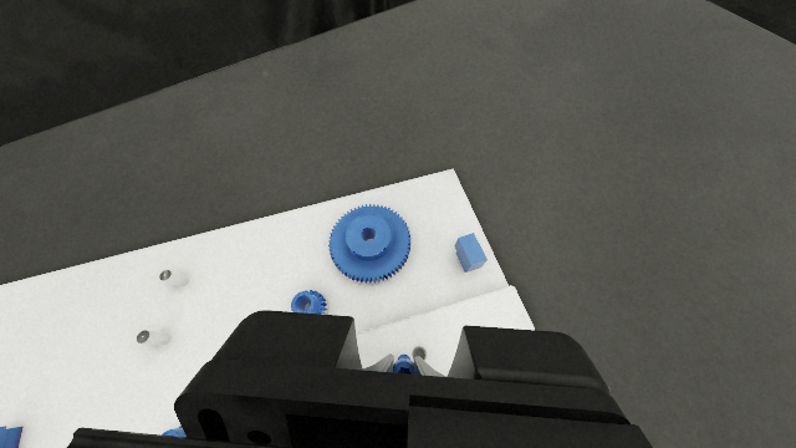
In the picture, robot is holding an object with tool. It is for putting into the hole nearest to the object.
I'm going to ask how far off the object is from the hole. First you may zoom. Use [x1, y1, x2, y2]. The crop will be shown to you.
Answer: [330, 270, 460, 400]
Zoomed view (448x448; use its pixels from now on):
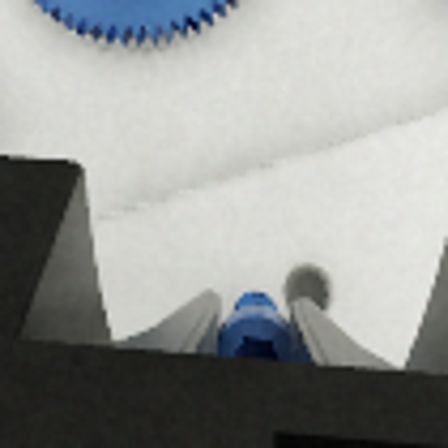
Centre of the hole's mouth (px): (308, 291)
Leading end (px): (255, 315)
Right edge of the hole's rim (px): (333, 291)
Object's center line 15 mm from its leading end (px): (253, 336)
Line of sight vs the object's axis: 12 deg
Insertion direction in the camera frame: [0.02, 0.44, 0.90]
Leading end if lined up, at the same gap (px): (309, 290)
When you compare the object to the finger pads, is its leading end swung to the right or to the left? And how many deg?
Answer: 0 deg
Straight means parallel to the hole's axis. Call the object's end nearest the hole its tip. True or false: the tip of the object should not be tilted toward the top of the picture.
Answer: True
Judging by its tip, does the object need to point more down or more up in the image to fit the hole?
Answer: down
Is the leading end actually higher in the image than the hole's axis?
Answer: No
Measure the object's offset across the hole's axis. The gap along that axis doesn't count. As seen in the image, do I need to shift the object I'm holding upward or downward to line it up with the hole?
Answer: upward
